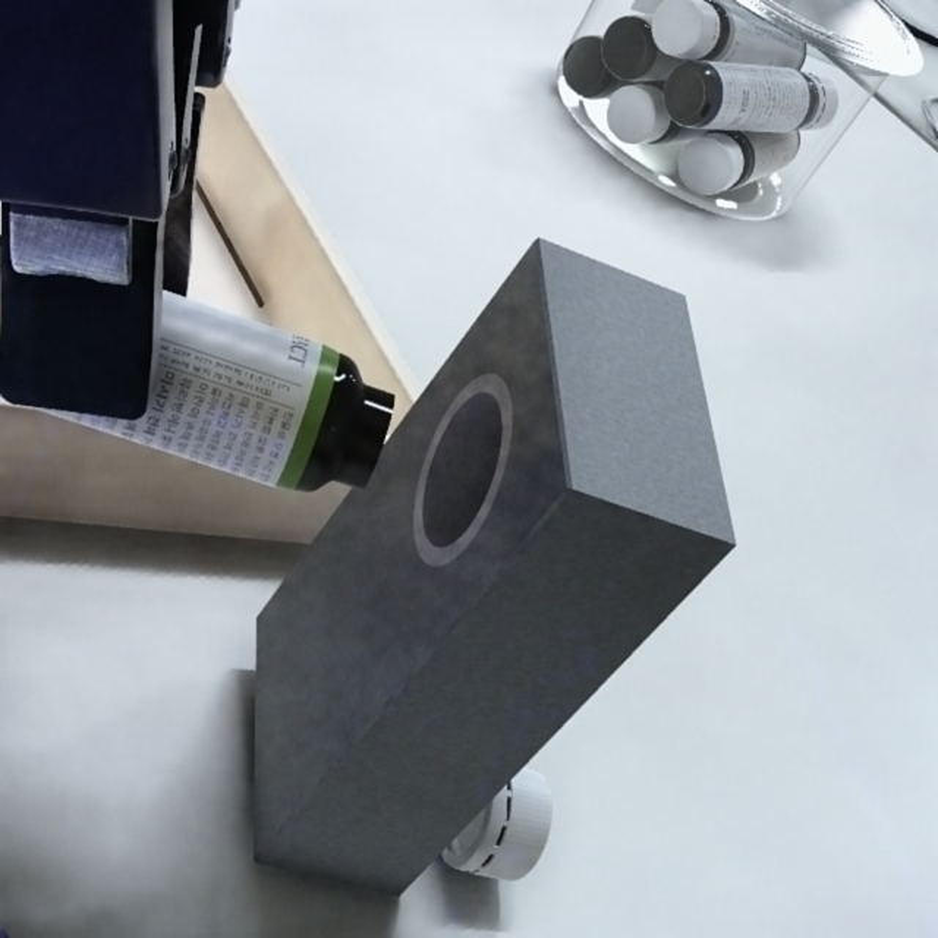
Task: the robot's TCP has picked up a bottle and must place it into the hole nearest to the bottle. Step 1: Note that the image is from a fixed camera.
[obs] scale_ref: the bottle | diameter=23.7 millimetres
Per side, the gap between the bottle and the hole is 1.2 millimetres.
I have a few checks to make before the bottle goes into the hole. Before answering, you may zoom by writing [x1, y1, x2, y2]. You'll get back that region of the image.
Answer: [130, 230, 700, 800]
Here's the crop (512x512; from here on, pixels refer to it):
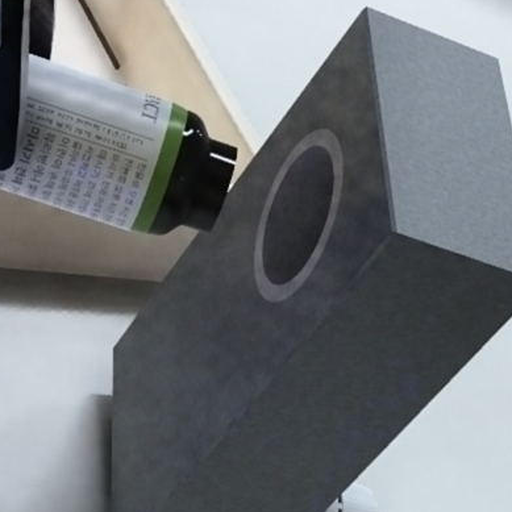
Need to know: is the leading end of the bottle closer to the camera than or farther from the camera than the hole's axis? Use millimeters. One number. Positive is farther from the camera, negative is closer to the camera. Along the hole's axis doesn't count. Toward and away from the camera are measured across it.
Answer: 0.0
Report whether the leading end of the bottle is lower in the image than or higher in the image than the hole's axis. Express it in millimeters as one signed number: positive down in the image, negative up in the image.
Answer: 0.1
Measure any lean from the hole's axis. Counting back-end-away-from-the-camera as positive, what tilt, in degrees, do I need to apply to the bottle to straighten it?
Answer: -14 degrees
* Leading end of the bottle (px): (222, 190)
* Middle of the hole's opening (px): (297, 215)
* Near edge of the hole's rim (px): (325, 224)
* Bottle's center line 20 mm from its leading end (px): (113, 154)
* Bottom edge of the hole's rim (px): (273, 284)
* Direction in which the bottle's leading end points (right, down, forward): [0.93, 0.31, 0.17]
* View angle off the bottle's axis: 83 degrees
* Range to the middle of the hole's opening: 32.0 cm
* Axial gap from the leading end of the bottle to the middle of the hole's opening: 15.0 mm
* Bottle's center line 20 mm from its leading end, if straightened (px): (118, 155)
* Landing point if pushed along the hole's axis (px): (296, 215)
